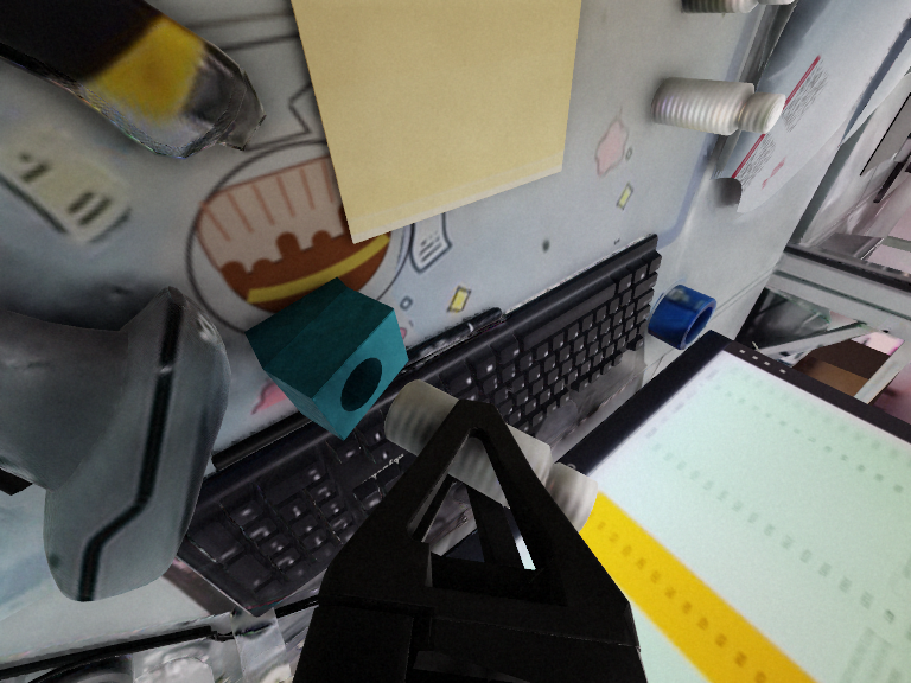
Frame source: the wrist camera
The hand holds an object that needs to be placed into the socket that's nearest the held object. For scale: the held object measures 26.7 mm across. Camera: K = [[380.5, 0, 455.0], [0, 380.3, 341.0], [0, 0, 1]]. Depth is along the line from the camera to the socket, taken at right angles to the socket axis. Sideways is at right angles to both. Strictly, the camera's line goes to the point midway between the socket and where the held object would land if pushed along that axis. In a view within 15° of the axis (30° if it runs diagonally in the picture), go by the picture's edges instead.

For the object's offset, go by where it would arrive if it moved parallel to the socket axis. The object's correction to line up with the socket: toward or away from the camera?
Away

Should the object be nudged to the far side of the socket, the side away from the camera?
Yes

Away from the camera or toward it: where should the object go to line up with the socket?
Away from it

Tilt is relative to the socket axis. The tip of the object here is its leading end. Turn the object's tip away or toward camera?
away
